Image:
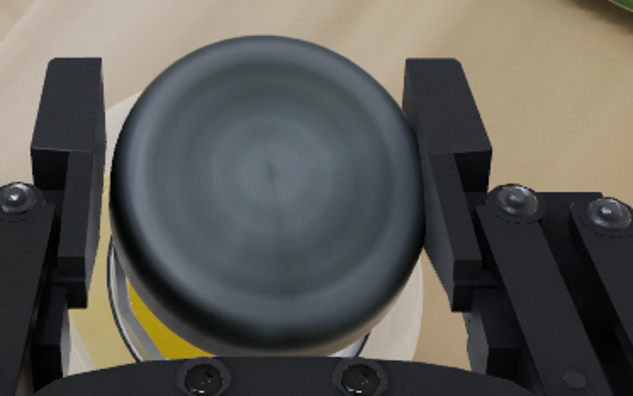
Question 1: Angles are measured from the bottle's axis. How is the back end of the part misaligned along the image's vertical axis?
Tilted up
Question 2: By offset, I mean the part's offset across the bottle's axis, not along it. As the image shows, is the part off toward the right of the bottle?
Yes
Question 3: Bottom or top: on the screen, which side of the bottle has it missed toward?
top
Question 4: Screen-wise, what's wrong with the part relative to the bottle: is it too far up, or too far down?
It's too far up on the screen.
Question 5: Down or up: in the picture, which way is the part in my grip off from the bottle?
up
